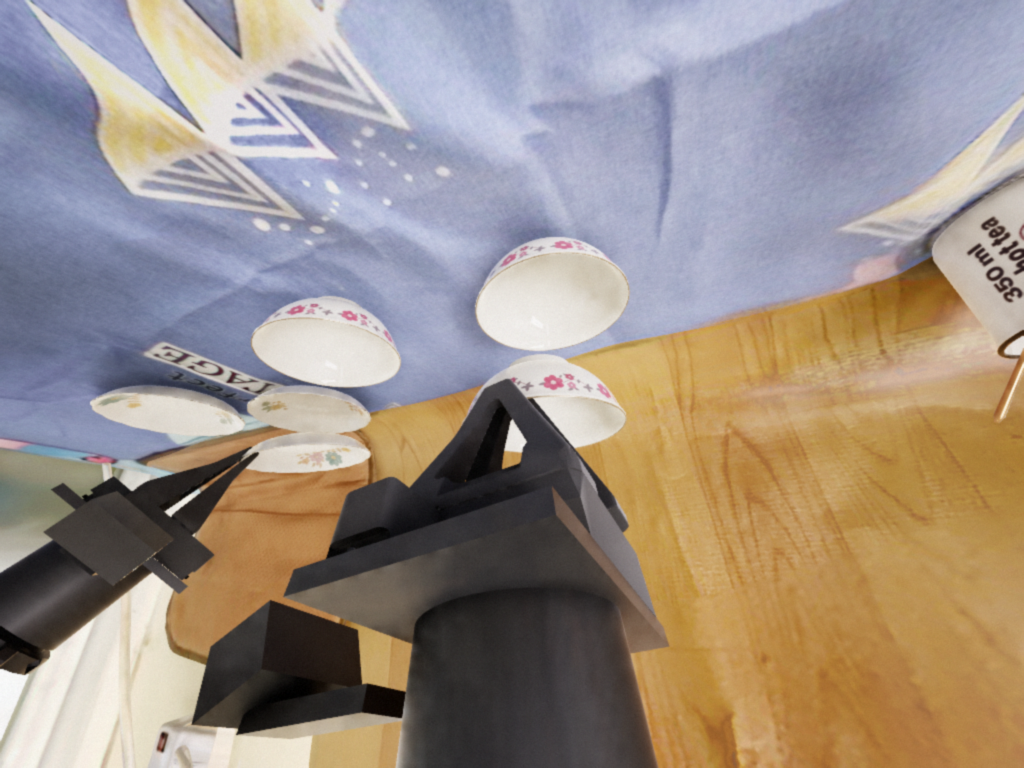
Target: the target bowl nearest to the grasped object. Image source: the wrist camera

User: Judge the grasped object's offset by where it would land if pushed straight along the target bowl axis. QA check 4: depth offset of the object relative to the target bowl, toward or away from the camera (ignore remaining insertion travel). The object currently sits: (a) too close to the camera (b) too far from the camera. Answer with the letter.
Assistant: b
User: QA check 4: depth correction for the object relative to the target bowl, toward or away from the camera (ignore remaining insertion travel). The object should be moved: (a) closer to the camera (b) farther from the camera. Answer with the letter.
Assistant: a
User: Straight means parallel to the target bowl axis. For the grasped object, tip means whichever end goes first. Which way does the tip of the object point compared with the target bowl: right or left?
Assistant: Right
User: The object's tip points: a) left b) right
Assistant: b
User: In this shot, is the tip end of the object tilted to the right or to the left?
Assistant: It's tilted to the right.
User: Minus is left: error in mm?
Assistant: -12.5 mm
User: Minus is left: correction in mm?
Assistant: 12.5 mm
